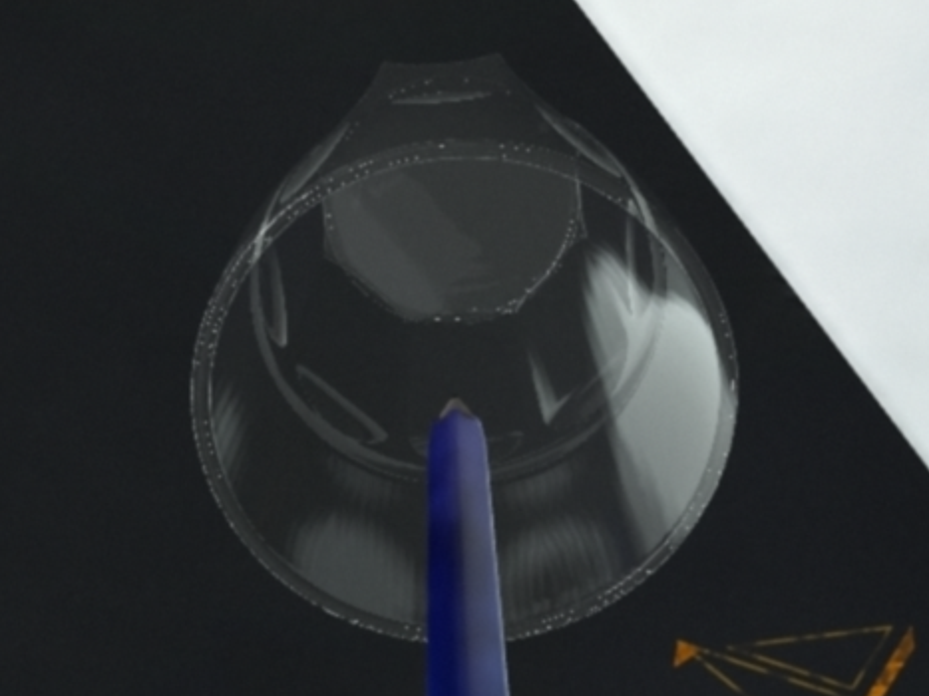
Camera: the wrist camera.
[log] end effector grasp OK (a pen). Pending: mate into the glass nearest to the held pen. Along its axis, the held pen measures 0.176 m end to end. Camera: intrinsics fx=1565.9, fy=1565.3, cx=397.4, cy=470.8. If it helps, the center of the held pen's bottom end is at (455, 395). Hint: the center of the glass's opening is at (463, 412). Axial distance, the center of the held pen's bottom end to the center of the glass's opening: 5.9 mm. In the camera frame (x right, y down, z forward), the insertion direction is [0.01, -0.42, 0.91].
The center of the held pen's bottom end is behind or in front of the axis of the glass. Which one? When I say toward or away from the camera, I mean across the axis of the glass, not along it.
In front
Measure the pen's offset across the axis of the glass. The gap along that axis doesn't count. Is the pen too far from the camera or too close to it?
Too close to the camera, by 5 mm.
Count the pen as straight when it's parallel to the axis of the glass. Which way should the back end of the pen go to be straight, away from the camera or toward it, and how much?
Away from the camera, 3 degrees.
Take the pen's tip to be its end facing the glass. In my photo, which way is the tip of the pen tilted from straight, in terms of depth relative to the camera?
Away from the camera
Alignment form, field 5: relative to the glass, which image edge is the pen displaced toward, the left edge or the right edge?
Left edge
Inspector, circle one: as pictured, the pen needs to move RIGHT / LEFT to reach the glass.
Right
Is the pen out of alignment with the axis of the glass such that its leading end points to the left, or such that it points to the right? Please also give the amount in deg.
0°
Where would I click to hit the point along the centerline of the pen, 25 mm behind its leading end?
(458, 462)
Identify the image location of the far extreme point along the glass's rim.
(476, 633)
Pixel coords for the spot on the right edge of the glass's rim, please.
(723, 397)
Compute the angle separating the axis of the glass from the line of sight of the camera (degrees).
23°
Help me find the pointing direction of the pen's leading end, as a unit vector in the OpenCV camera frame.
[0.02, -0.37, 0.93]
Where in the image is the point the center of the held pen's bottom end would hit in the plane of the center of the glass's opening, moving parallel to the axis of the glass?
(454, 379)
